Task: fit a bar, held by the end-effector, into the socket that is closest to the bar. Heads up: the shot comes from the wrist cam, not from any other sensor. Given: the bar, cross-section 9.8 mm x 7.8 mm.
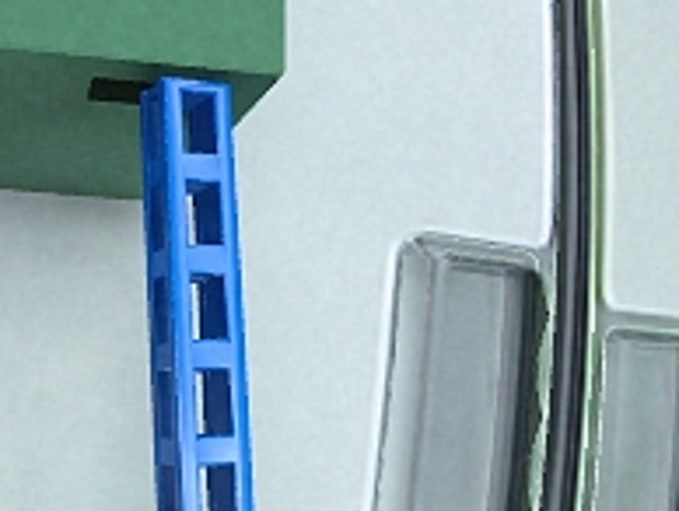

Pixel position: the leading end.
[184, 88]
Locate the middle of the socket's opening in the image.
[131, 92]
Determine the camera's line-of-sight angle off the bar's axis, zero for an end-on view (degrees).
71
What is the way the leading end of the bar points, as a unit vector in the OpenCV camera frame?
[-0.05, -0.95, 0.30]
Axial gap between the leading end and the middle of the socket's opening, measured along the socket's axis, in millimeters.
0.9 mm
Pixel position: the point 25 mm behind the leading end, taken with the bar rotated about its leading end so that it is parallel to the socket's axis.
[177, 278]
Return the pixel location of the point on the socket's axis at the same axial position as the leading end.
[131, 99]
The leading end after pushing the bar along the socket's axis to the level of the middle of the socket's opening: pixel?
[184, 81]
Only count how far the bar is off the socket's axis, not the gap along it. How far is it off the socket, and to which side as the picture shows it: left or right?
7.0 mm to the right
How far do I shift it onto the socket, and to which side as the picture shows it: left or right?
7.0 mm to the left
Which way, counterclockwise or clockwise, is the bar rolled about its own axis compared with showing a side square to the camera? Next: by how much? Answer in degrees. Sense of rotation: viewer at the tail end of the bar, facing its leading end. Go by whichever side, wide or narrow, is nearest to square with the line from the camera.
27 degrees clockwise
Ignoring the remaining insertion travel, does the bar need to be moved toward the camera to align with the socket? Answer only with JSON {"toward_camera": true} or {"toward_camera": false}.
{"toward_camera": false}
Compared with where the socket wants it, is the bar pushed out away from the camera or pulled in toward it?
Pulled in
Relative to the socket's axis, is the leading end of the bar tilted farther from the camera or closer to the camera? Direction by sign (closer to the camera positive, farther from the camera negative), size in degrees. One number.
0
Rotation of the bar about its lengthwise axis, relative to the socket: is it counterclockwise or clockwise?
Clockwise
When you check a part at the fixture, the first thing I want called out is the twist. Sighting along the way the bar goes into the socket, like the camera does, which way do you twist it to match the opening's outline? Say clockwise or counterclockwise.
counterclockwise
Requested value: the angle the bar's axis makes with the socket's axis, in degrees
5
